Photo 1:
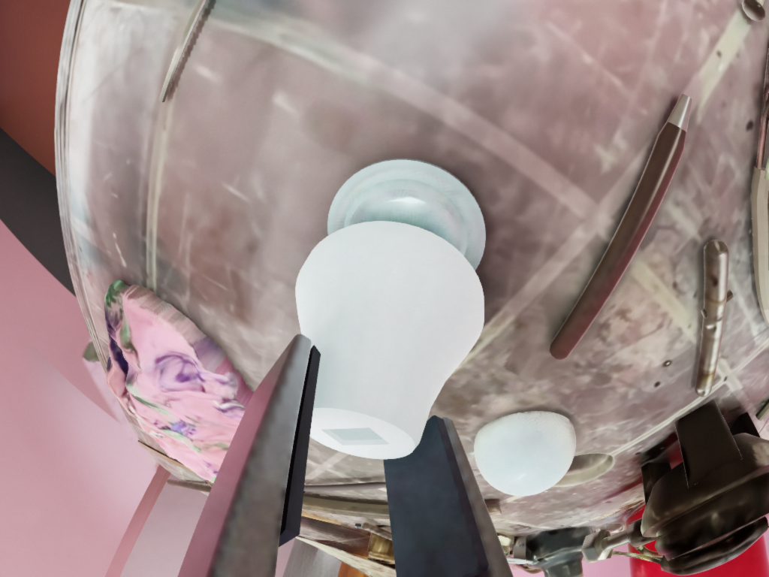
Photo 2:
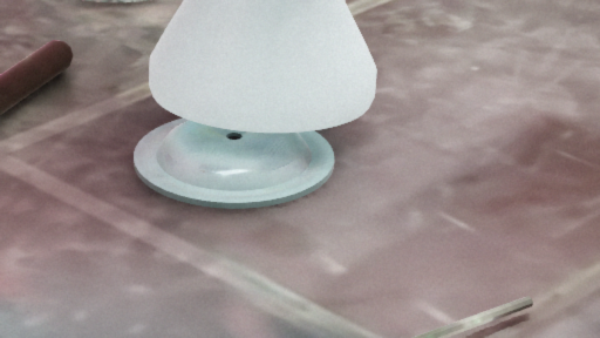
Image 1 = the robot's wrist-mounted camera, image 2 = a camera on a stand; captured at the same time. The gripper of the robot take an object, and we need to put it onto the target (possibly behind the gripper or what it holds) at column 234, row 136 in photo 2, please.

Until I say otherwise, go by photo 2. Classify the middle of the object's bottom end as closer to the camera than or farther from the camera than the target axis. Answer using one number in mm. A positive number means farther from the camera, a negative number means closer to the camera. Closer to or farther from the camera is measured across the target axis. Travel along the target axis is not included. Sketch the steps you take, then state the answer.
Photo 2: leading end at (261, 93), target at (234, 136)
Photo 1: leading end at (391, 298), target at (402, 246)
Let g be the gap along the axis, d the offset away from photo 2's camera, and s the offset to the right in photo 2
s ≈ 6.9 mm
In photo 2 it looks 11.0 mm out along the axis: 0.9 g + 0.44 d = 11.0
In photo 1 it looks 16.6 mm out along the axis: 0.5 g + 0.75 d + 0.42 s = 16.6
Solving: g = 4.9 mm, d = 15.0 mm
So: 15.0

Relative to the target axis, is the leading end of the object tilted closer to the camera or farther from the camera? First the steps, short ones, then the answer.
Leading end at (261, 93)
20 mm back along its center line: (265, 18)
If it were straight, that would be at (262, 21)
The difference has a component of 2.9 px farther from the camera
At about 1.56 px/mm, that's 2.9 / 1.56 = 1.9 mm
Its rear end leans asin(1.9 / 20) = 5° that way, so its leading end points closer to the camera
So: closer

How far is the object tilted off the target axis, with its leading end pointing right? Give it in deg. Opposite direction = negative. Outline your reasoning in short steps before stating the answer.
Leading end at (261, 93)
20 mm back along its center line: (265, 18)
If it were straight, that would be at (262, 21)
The difference has a component of 2.7 px right
At about 3.96 px/mm, that's 2.7 / 3.96 = 0.7 mm
Its rear end leans asin(0.7 / 20) = 2° that way, so its leading end points left
So: -2
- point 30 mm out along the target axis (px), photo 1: (383, 310)
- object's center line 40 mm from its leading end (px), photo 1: (361, 411)
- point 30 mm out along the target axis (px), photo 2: (234, 25)
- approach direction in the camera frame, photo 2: [-0.02, 0.89, 0.46]
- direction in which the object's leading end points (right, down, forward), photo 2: [-0.05, 0.93, 0.37]
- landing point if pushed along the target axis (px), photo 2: (261, 110)
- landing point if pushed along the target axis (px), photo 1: (393, 289)
